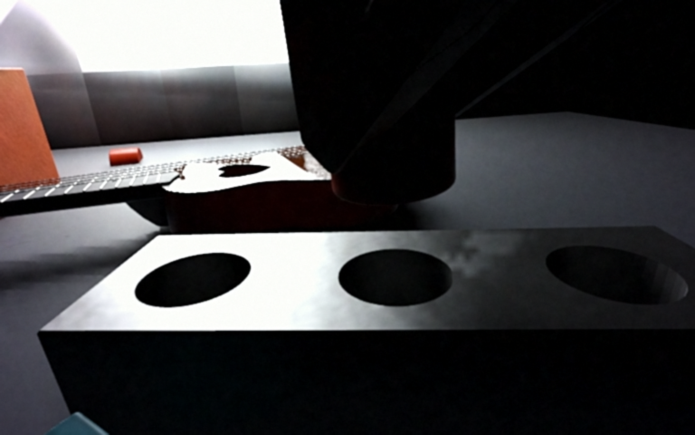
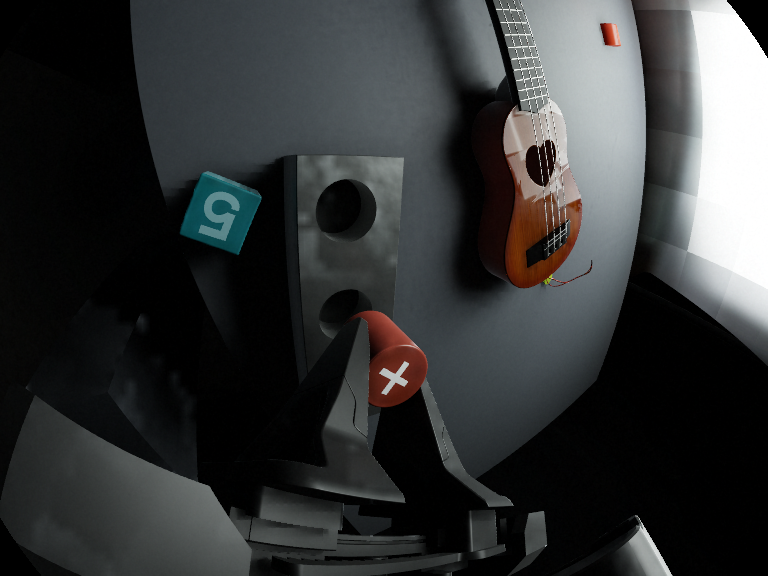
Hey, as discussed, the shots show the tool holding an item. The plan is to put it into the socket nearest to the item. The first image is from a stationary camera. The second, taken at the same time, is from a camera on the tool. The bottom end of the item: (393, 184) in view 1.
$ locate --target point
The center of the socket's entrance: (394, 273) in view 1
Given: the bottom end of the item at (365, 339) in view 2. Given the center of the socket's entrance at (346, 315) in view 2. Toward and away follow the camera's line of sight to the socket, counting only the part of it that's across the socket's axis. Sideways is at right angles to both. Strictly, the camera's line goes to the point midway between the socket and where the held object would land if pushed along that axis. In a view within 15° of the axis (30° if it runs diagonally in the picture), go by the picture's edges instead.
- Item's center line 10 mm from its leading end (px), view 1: (389, 143)
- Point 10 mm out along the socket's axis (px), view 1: (394, 238)
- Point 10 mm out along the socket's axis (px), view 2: (353, 325)
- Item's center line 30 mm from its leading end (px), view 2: (395, 375)
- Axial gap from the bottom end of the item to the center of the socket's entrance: 24 mm
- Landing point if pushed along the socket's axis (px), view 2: (347, 315)
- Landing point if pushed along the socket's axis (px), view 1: (393, 272)
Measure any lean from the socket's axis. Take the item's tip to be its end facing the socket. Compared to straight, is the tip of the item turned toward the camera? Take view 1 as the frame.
No
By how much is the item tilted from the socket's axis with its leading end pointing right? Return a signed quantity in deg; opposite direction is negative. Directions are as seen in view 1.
4
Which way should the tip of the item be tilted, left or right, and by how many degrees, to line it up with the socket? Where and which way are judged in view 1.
Left, 4 degrees
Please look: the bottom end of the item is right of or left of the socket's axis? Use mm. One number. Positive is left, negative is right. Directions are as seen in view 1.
0
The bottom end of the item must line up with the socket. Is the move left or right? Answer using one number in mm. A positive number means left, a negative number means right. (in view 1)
0
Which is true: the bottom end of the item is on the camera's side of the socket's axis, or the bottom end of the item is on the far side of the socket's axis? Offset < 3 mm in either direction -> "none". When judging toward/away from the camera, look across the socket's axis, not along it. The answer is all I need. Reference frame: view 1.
none
